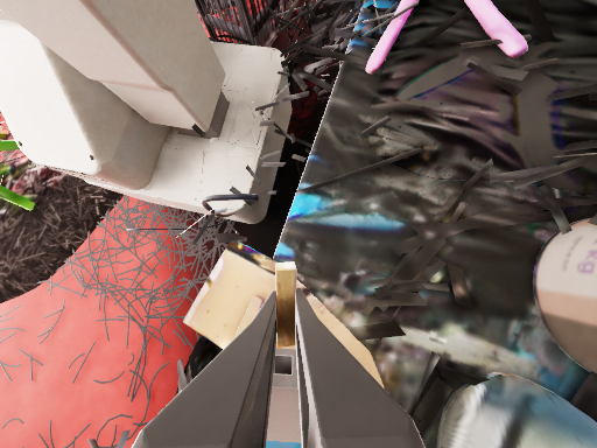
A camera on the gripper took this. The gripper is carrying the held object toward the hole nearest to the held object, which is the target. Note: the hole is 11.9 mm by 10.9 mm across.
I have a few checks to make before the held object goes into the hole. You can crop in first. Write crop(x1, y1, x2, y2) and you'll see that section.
crop(230, 280, 360, 410)
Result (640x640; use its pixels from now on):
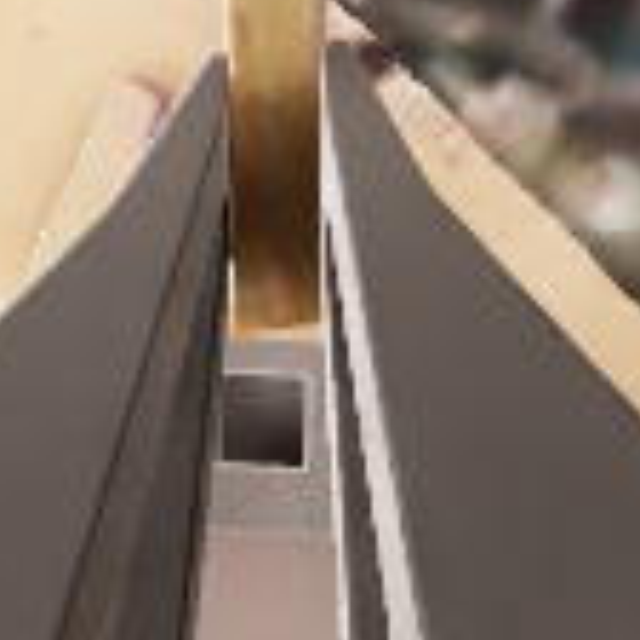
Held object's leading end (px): (275, 297)
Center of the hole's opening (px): (259, 417)
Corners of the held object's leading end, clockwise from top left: (229, 270), (315, 261), (325, 326), (232, 336)
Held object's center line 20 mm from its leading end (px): (275, 151)
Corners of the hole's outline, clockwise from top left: (218, 372), (308, 377), (303, 467), (204, 461)
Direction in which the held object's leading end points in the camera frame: [-0.01, 0.98, 0.19]
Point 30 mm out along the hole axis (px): (261, 228)
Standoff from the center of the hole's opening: 16 mm
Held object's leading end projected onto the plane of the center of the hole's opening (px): (274, 395)
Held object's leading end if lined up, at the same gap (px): (260, 318)
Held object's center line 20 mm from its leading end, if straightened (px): (278, 165)
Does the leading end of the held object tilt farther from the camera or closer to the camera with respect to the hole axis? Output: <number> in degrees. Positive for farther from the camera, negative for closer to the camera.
-6
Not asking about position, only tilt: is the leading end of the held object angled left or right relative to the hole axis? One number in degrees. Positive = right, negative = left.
1
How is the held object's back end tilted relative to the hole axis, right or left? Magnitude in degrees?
1° left
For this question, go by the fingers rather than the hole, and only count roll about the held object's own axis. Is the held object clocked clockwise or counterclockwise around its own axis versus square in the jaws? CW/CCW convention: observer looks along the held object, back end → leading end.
Counterclockwise
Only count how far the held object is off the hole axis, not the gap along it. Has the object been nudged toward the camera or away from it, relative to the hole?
Away from it
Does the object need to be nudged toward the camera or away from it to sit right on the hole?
Toward it
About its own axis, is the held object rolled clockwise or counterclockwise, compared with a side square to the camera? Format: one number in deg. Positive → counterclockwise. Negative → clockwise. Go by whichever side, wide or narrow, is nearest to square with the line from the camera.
5
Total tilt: 6°
